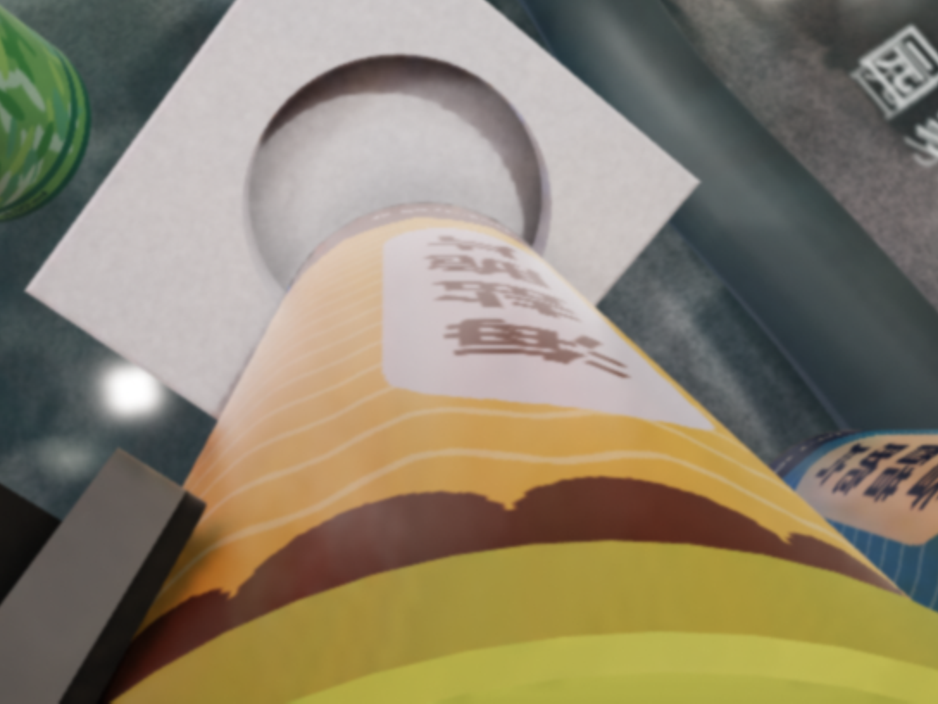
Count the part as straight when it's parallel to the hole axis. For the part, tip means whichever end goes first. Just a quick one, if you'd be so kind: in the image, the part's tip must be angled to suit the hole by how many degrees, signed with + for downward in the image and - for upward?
-6°

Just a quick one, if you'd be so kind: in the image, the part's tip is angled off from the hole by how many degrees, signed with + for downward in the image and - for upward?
+6°

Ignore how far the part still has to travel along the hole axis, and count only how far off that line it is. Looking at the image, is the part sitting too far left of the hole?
No

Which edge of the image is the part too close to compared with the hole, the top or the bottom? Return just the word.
bottom

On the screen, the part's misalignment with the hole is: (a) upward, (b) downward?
(b) downward
